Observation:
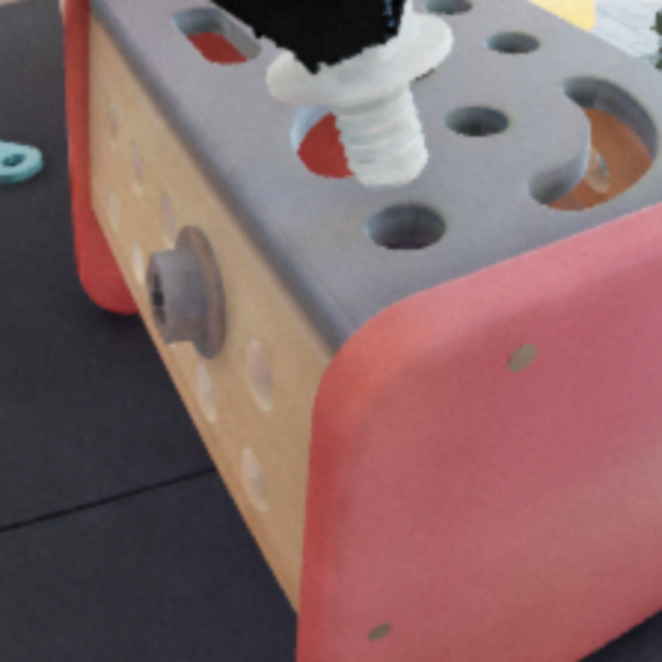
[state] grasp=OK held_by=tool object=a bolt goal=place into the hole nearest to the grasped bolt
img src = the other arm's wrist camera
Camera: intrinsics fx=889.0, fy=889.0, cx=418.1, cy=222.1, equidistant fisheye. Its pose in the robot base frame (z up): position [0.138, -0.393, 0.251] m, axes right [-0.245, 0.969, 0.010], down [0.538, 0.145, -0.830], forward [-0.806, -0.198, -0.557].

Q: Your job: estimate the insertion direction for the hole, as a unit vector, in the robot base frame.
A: [0.00, 0.00, -1.00]
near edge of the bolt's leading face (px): (392, 191)
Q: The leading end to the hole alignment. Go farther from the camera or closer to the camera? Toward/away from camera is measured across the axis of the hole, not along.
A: closer
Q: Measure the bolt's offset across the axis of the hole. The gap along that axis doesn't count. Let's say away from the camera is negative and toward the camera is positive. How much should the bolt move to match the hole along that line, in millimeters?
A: +2.5 mm
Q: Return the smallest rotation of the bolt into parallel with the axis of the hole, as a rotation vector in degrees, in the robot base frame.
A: [-14, -1, 0]
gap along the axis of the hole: 10.4 mm
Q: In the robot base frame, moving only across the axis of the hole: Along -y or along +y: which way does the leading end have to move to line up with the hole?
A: +y
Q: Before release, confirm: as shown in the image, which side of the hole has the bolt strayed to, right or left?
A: Left
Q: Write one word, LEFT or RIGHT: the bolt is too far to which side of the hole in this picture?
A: LEFT
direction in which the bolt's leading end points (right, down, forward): [0.23, 0.83, 0.51]
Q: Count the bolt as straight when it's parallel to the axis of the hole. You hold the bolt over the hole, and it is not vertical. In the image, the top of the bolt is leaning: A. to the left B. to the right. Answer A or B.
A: A
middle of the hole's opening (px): (405, 226)
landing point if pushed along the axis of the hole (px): (393, 219)
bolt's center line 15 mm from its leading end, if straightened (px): (393, 102)
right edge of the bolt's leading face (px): (428, 165)
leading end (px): (393, 173)
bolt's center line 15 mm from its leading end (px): (373, 103)
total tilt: 14.1 degrees
